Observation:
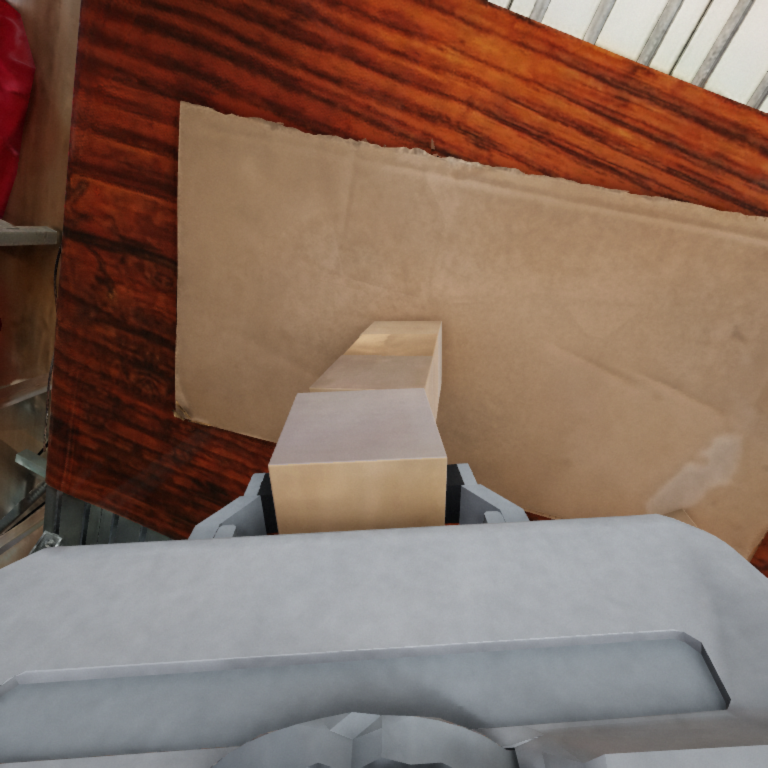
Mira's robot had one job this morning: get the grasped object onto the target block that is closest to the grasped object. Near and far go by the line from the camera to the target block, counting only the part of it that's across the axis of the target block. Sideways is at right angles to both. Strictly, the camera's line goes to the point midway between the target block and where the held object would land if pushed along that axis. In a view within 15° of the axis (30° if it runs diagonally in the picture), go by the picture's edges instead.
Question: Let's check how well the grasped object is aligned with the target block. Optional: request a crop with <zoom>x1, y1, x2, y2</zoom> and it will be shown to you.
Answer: <zoom>210, 330, 500, 620</zoom>
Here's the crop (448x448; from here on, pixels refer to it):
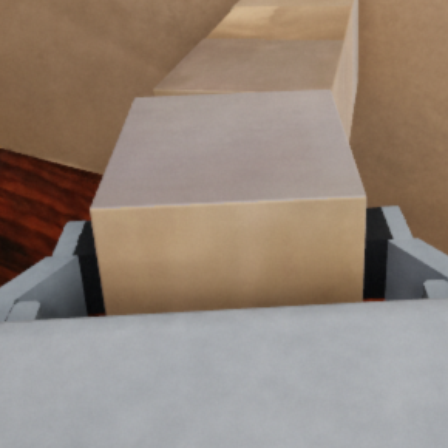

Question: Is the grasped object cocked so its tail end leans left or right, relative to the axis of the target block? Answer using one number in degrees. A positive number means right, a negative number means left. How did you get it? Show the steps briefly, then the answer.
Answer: Leading end at [237, 181]
50 mm back along its center line: [234, 288]
If it were straight, that would be at [191, 281]
The difference has a component of 42.6 px right
At about 4.14 px/mm, that's 42.6 / 4.14 = 10.3 mm
Its tail end leans asin(10.3 / 50) = 12° that way, so its leading end points left
Final answer: 12

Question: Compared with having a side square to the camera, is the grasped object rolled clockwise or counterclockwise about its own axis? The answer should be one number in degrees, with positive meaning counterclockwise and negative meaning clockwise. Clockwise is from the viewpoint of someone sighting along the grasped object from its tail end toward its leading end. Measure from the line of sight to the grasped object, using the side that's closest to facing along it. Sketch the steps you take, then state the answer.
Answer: Across its leading end, its midline runs from [144, 185] to [329, 177]
Square to the camera, that would run from [143, 179] to [329, 183]
So it's rolled about 4° counterclockwise
Final answer: 4

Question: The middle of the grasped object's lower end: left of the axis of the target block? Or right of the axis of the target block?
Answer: Left

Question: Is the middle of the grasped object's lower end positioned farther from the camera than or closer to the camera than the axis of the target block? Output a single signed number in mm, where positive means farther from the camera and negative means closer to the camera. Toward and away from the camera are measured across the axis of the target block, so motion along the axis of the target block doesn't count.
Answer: -3.3

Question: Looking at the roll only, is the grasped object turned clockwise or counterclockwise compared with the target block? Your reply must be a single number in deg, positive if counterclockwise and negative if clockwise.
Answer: -1
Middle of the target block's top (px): [244, 177]
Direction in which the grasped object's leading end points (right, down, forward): [-0.03, -0.38, 0.93]
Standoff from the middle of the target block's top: 9.2 mm
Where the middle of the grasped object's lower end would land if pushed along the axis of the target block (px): [243, 167]
